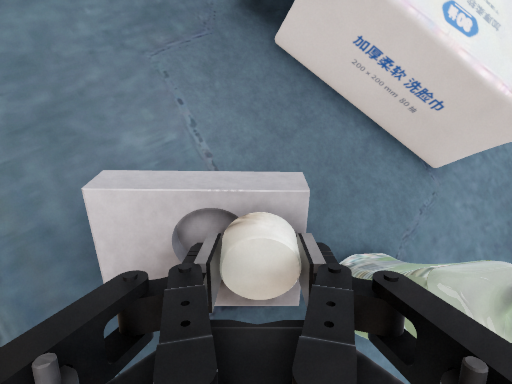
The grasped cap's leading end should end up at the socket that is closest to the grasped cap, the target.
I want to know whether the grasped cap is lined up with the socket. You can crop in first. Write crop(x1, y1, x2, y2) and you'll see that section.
crop(110, 80, 410, 380)
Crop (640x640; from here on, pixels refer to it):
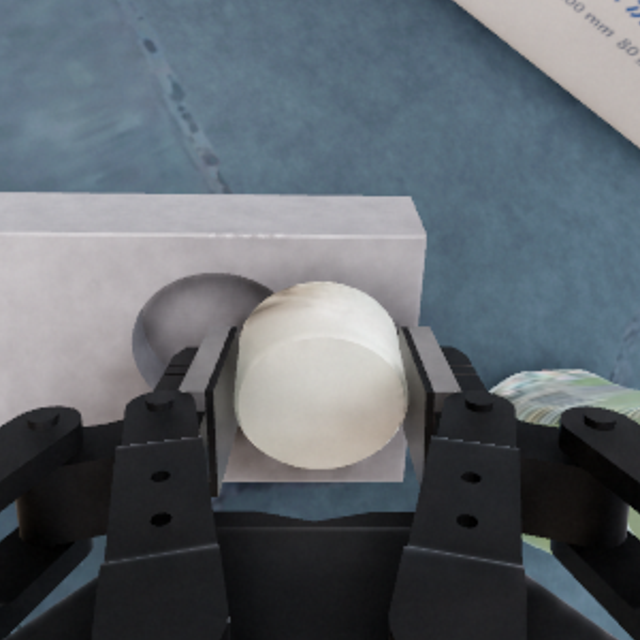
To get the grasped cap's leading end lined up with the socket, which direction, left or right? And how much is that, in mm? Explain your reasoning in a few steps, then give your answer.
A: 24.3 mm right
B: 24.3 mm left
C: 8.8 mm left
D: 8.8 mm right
Leading end at [318, 351], socket at [218, 349]
Gap along the axis ≈ 3.0 mm
Pushed straight in, it lands at [318, 344]
Its miss has a component of 99.0 px right
Scale that way ≈ 4.08 px/mm
Offset = 99.0 / 4.08 = 24.3 mm
So: B
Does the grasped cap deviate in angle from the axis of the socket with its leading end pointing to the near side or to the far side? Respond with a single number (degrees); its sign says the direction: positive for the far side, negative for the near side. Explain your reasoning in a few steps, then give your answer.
If it were straight, the grasped cap would be seen about 34° from end-on
It's seen about 36° from end-on
Its tail end leans 36 - 34 = 2° to the far side, so its leading end points to the near side
So: -2
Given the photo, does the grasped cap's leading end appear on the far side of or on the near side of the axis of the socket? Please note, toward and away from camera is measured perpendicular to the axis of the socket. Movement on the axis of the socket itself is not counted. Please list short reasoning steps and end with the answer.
Leading end at [318, 351], socket at [218, 349]
Gap along the axis ≈ 3.0 mm
Pushed straight in, it lands at [318, 344]
Its miss has a component of 11.2 px to the near side
Scale that way ≈ 3.43 px/mm
Offset = 11.2 / 3.43 = 3.3 mm
So: Near side
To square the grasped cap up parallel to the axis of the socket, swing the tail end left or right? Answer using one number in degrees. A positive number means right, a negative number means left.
0
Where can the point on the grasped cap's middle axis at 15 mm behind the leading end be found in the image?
[320, 391]
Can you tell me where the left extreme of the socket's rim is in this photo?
[131, 343]
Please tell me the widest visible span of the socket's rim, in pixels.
173 px
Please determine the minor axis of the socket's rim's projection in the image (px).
144 px
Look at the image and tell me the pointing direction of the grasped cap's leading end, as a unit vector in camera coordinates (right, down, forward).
[-0.02, -0.44, 0.90]
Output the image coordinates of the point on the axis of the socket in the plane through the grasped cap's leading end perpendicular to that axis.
[217, 356]
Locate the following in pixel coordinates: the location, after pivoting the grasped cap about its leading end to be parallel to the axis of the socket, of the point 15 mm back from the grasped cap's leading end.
[320, 390]
